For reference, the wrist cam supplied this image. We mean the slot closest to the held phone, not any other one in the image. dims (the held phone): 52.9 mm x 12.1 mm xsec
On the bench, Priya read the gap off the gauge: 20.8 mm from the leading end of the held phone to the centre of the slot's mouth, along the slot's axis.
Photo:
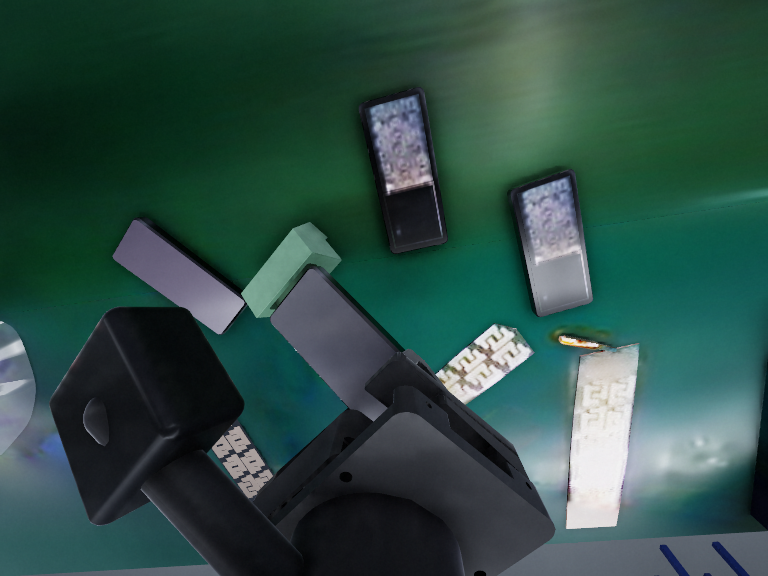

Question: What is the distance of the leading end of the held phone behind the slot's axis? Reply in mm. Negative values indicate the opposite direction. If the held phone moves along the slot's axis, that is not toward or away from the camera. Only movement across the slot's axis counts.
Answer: -33.2
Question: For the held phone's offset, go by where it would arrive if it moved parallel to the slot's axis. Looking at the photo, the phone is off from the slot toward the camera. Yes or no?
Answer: Yes
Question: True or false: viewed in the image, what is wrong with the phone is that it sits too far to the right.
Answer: False
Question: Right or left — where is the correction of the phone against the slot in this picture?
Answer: Right
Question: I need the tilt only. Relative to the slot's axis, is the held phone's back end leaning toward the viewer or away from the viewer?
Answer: Away
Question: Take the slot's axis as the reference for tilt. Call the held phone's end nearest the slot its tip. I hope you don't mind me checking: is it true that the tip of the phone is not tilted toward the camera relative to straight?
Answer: No
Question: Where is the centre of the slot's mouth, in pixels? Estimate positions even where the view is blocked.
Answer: x=293, y=287
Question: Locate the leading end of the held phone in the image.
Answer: x=292, y=291
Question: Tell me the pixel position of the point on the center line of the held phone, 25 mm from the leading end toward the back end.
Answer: x=316, y=317
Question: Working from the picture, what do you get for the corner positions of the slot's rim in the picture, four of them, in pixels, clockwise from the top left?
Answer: x=308, y=262, x=318, y=264, x=279, y=309, x=268, y=309
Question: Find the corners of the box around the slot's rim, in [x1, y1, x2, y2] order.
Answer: [268, 262, 318, 309]
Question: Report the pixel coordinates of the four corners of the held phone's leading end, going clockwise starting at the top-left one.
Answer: x=309, y=264, x=318, y=264, x=277, y=316, x=266, y=318
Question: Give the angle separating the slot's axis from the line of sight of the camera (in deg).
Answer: 61
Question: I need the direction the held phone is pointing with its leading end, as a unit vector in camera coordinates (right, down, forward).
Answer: [-0.71, -0.69, 0.17]
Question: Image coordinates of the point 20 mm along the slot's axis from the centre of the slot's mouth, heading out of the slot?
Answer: x=306, y=305
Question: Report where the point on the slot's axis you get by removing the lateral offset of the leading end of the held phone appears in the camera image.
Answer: x=306, y=306
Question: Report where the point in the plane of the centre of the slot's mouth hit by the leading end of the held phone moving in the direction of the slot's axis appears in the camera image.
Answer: x=277, y=270
